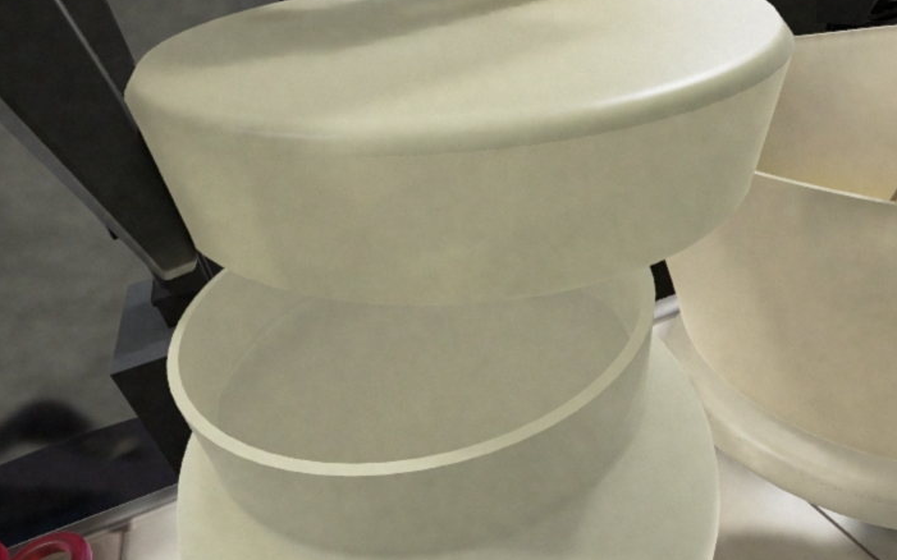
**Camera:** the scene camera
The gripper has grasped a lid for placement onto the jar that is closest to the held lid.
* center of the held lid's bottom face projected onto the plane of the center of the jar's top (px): (463, 247)
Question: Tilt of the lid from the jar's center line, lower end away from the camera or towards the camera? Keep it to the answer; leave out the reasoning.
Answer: away
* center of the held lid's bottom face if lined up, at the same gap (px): (379, 169)
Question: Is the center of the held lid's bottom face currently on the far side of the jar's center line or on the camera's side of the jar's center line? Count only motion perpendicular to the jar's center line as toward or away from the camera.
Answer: far side
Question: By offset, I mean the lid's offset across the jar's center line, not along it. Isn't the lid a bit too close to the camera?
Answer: No
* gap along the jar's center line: 18 mm
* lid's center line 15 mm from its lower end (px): (443, 25)
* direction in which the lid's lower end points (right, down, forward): [0.08, 0.78, 0.62]
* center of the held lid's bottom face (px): (449, 139)
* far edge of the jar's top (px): (396, 190)
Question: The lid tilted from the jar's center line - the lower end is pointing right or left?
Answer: left
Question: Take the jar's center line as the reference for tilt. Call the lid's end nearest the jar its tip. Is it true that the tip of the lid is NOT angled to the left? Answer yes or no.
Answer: no
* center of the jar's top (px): (403, 281)
